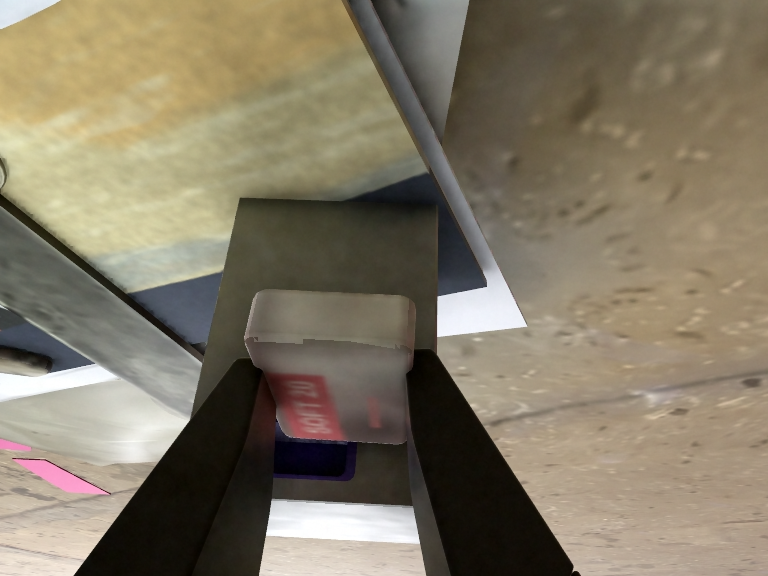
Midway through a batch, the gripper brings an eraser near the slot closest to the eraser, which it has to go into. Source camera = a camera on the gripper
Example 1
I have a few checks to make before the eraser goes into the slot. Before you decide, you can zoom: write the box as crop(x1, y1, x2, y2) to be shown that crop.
crop(190, 176, 590, 576)
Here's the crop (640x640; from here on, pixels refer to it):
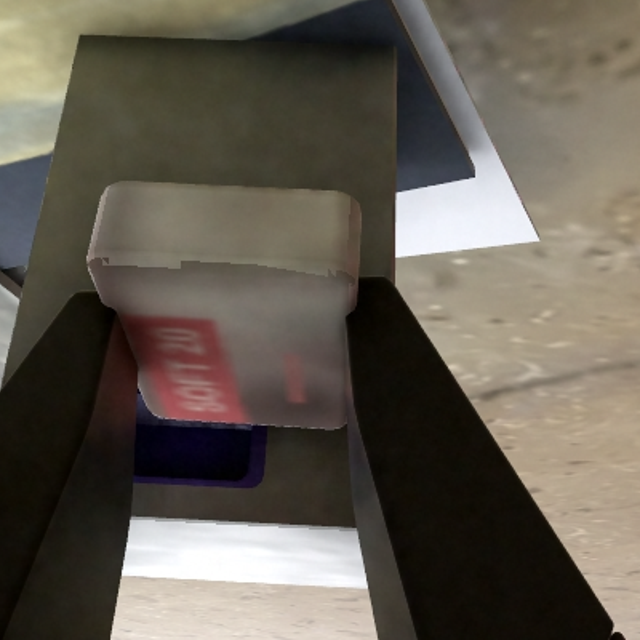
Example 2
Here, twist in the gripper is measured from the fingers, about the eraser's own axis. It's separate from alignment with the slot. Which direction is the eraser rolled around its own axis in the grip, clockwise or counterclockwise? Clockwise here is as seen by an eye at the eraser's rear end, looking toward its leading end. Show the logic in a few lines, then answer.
Across its leading end, its midline runs from [155, 384] to [351, 396]
Square in the fingers, that would run from [154, 394] to [351, 385]
So it's rolled about 7° clockwise
Answer: clockwise
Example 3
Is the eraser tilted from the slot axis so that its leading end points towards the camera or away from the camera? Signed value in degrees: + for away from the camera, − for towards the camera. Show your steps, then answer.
Leading end at [252, 390]
30 mm back along its center line: [225, 235]
If it were straight, that would be at [231, 250]
The difference has a component of 16.4 px away from the camera
At about 11.36 px/mm, that's 16.4 / 11.36 = 1.4 mm
Its rear end leans asin(1.4 / 30) = 3° that way, so its leading end points towards the camera
Answer: -3
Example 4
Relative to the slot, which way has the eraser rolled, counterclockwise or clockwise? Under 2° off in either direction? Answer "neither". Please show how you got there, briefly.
Across its leading end, its midline runs from [155, 384] to [351, 396]
Matched to the slot, that would run from [155, 386] to [351, 394]
So it's rolled about 1° clockwise
Answer: neither
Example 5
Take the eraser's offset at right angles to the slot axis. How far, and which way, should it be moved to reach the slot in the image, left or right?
11.3 mm left
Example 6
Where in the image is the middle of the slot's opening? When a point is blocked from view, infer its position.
[150, 434]
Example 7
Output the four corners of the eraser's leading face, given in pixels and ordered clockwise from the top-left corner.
[161, 348], [353, 359], [349, 434], [149, 421]
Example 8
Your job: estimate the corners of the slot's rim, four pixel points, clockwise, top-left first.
[58, 389], [254, 399], [247, 481], [43, 471]
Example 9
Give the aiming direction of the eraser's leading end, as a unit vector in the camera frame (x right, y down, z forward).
[0.02, 0.57, 0.82]
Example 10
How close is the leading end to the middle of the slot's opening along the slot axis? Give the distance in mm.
6.9 mm
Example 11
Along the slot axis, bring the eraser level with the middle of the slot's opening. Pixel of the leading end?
[256, 413]
